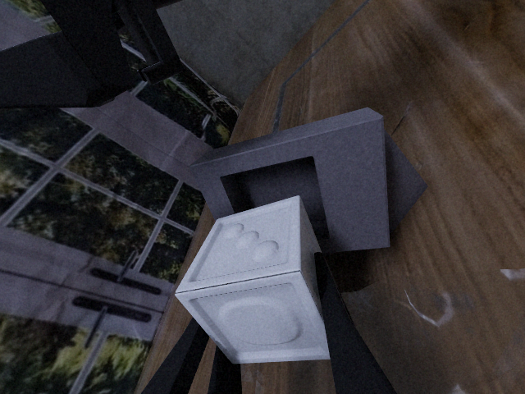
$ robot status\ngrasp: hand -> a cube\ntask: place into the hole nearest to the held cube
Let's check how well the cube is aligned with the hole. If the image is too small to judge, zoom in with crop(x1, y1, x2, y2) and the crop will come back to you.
crop(80, 74, 400, 394)
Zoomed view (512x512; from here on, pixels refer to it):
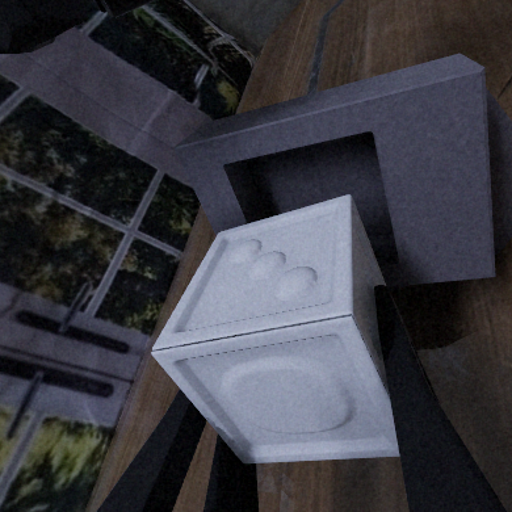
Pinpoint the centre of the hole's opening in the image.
(313, 215)
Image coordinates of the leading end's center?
(307, 268)
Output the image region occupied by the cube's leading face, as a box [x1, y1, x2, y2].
[217, 192, 394, 326]
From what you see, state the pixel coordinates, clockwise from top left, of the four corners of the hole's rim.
(222, 164), (372, 130), (399, 263), (270, 277)
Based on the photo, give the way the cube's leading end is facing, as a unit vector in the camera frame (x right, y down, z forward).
[0.14, -0.48, 0.87]
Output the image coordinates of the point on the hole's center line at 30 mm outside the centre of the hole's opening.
(300, 269)
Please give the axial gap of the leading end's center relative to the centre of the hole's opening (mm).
5 mm
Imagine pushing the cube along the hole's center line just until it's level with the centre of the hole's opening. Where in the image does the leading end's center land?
(309, 259)
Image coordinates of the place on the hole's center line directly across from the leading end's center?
(311, 223)
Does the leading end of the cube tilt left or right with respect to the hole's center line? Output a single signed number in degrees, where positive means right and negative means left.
-2
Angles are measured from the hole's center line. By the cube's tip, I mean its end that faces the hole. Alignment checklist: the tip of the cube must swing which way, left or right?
right
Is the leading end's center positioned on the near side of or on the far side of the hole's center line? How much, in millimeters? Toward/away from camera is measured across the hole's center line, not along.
far side, 21 mm
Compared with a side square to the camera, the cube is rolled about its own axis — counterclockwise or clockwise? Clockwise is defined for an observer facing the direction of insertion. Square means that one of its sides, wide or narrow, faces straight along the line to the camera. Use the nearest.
counterclockwise
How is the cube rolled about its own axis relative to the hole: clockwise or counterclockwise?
counterclockwise
